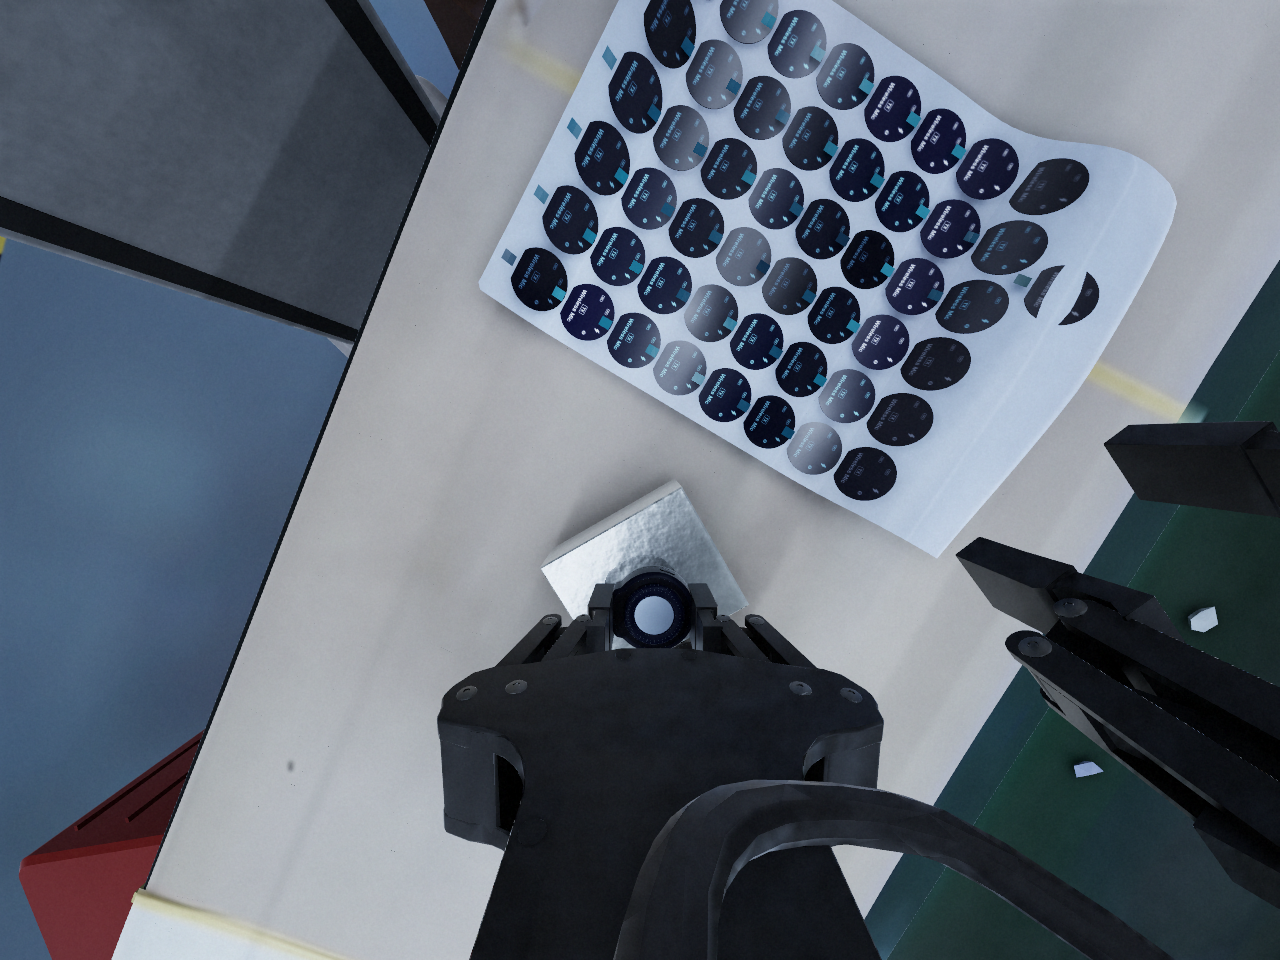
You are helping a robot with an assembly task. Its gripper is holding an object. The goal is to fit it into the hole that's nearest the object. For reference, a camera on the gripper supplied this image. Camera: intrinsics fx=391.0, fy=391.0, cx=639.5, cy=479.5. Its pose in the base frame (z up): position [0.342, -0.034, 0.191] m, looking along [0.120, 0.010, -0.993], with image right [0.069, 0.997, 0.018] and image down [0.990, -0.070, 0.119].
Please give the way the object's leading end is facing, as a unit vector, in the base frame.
[0.06, 0.02, -1.00]
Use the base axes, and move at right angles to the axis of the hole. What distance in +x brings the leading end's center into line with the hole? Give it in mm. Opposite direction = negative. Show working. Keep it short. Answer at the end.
Move right ≈ -2.9 mm, along [-0.01, 1.00, 0.00]
Move away from the camera ≈ 3.2 mm, along [1.00, 0.01, 0.00]
x: -2.9 × -0.01 + 3.2 × 1.0 = 3.2 mm
So: 3.2
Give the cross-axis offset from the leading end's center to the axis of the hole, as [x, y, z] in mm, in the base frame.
[3.2, -2.9, 0.0]
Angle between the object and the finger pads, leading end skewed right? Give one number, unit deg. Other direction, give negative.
0
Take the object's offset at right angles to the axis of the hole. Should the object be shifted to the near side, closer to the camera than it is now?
No
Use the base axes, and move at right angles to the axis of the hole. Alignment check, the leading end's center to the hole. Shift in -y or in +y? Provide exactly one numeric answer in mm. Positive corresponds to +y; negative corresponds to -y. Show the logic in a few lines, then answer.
Move right ≈ -2.9 mm, along [-0.01, 1.00, 0.00]
Move away from the camera ≈ 3.2 mm, along [1.00, 0.01, 0.00]
y: -2.9 × 1.0 + 3.2 × 0.01 = -2.9 mm
So: -2.9
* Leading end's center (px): (650, 602)
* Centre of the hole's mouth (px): (642, 590)
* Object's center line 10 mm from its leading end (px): (651, 613)
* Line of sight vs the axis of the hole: 23°
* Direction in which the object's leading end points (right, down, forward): [0.00, -0.06, 1.00]
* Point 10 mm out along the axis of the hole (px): (643, 600)
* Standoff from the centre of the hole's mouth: 19.5 mm
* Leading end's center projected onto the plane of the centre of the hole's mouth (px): (648, 583)
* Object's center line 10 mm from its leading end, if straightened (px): (652, 614)
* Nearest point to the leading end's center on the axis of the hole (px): (643, 611)
